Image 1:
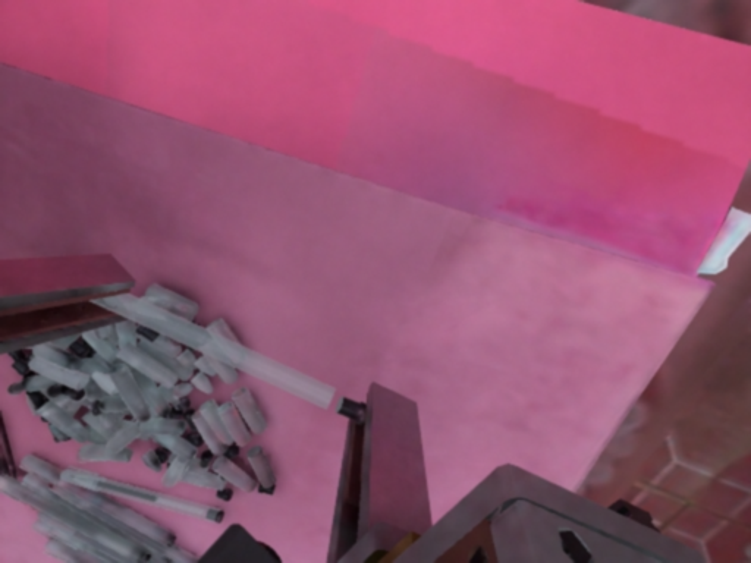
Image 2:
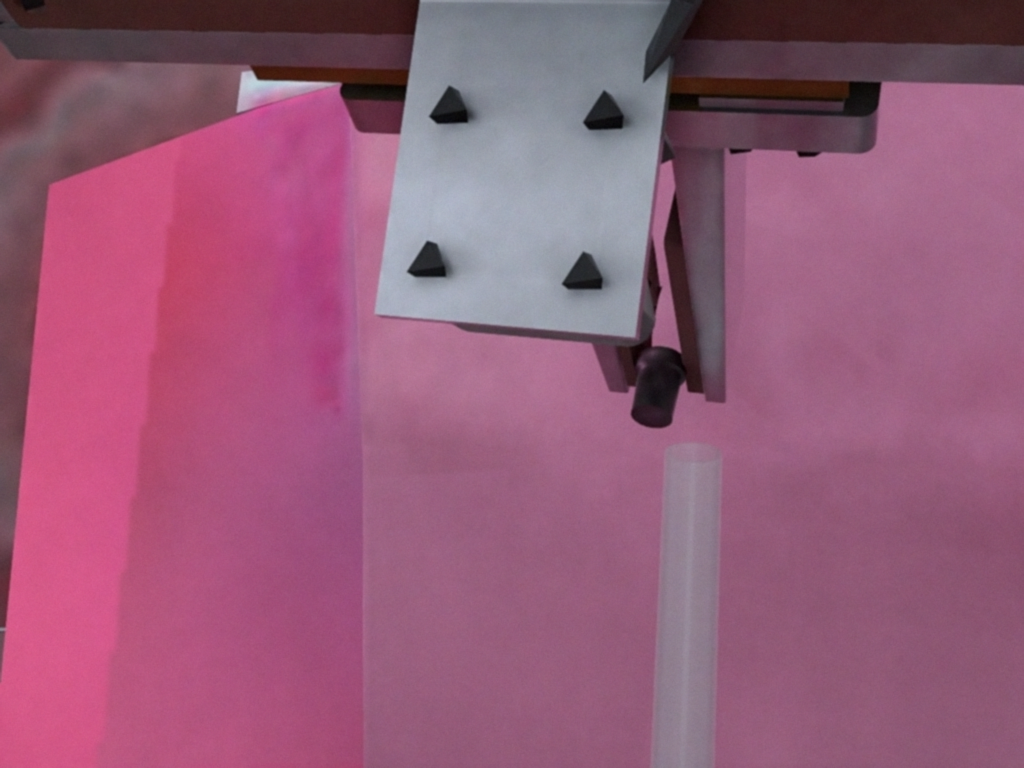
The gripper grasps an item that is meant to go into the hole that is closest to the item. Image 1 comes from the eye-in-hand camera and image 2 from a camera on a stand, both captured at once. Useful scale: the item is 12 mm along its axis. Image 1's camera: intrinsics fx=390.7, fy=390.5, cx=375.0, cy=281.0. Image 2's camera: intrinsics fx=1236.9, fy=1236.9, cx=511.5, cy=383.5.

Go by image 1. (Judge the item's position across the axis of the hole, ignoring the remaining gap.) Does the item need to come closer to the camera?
No.

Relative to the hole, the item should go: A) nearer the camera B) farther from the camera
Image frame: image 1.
B
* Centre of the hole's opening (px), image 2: (693, 453)
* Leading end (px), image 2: (651, 416)
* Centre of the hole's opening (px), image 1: (331, 399)
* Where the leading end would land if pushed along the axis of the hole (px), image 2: (650, 436)
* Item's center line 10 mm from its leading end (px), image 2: (661, 367)
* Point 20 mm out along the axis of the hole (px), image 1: (373, 418)
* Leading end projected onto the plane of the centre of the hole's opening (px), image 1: (331, 400)
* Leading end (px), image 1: (339, 404)
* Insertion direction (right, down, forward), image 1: [-0.90, -0.42, -0.03]
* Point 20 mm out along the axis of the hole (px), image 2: (697, 345)

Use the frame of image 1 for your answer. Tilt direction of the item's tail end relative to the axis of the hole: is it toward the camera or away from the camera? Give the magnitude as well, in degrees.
12° away
